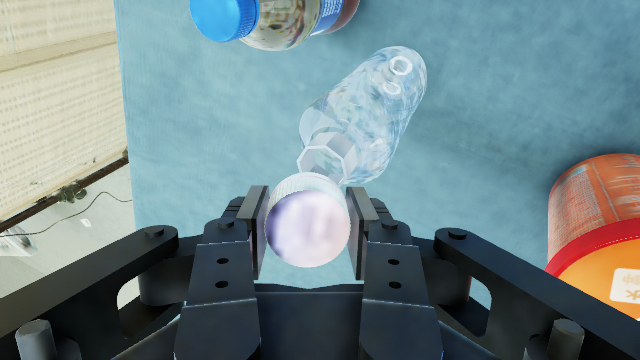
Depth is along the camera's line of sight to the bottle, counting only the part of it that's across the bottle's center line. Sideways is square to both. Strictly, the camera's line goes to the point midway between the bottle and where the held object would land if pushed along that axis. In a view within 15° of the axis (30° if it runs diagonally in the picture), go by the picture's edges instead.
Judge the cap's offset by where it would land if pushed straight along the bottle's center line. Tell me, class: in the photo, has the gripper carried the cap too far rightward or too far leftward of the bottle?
It has carried it too far rightward.
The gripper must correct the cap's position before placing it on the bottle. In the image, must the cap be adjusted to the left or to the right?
To the left
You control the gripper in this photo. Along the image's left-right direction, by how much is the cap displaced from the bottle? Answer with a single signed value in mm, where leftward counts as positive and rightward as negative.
-6.1 mm
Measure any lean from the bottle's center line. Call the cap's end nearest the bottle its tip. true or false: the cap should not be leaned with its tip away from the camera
true
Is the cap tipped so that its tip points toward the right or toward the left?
Its tip points toward the left.
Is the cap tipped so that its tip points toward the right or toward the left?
Its tip points toward the left.
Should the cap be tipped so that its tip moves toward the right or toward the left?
Its tip should move toward the right.
